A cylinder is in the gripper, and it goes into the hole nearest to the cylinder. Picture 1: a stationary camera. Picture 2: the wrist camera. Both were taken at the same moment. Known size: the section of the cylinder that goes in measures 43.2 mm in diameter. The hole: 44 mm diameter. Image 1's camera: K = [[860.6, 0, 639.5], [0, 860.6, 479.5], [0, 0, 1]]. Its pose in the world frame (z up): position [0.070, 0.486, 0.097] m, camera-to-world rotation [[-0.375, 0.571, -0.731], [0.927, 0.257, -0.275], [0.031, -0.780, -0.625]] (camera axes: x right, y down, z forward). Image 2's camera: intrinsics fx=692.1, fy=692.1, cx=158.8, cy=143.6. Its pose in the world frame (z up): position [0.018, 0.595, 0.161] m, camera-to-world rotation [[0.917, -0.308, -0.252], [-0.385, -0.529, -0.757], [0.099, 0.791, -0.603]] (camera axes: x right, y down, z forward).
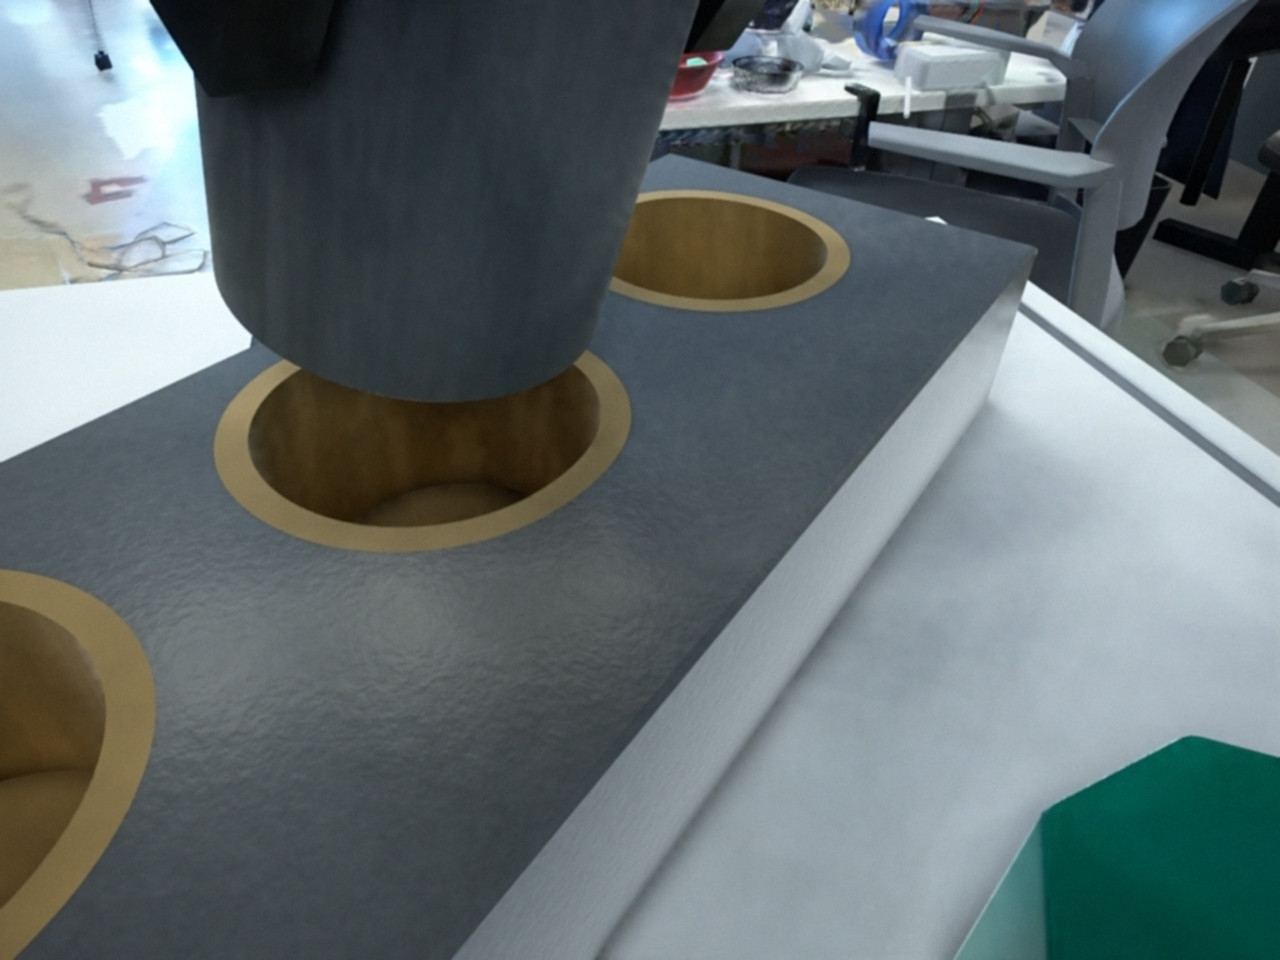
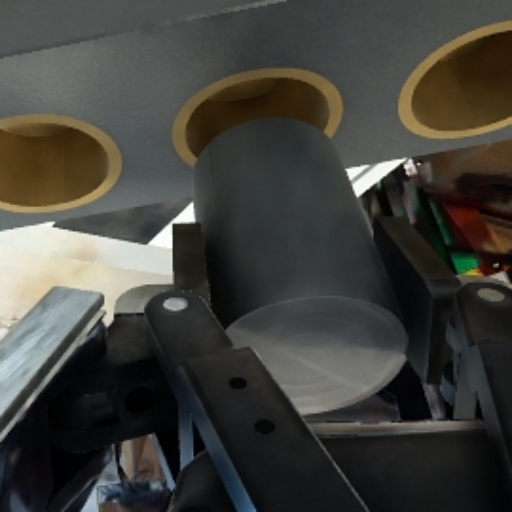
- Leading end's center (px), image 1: [418, 280]
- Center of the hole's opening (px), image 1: [428, 411]
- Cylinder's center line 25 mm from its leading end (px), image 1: [441, 65]
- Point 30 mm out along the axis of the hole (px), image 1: [394, 180]
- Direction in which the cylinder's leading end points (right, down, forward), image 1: [-0.27, 0.66, 0.70]
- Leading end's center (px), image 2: [266, 176]
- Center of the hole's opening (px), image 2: [257, 127]
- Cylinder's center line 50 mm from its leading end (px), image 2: [297, 317]
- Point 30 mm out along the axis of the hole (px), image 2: [277, 211]
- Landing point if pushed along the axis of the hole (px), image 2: [254, 126]
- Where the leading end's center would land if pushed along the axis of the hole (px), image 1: [436, 410]
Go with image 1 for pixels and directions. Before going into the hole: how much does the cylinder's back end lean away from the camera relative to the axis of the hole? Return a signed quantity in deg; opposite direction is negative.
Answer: -11
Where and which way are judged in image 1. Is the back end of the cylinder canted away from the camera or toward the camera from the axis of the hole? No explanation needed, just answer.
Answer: Toward
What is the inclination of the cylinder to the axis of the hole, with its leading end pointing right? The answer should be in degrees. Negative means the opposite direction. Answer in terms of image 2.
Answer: 0
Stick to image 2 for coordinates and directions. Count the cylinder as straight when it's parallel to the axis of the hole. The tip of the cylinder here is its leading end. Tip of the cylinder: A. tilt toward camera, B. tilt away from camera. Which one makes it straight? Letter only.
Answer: A
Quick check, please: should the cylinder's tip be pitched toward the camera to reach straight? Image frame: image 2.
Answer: Yes
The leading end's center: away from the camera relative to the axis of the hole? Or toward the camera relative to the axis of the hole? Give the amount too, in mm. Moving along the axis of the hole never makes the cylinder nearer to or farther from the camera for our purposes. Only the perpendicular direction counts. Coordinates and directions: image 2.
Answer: Toward, 1 mm
